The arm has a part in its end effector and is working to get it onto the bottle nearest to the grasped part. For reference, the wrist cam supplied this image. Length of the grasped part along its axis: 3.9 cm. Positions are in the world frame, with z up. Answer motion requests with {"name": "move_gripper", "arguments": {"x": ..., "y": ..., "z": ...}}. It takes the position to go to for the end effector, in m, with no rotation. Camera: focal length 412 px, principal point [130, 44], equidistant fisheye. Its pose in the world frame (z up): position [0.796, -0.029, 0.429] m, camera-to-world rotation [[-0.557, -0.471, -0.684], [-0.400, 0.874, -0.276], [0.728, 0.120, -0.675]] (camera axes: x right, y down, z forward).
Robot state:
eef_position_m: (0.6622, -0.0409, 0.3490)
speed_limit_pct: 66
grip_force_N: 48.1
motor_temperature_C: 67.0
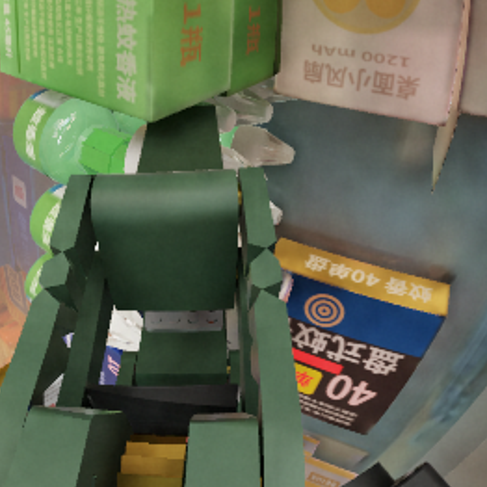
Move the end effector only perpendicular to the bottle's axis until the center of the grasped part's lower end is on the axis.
{"name": "move_gripper", "arguments": {"x": 0.6619, "y": -0.0370, "z": 0.3490}}
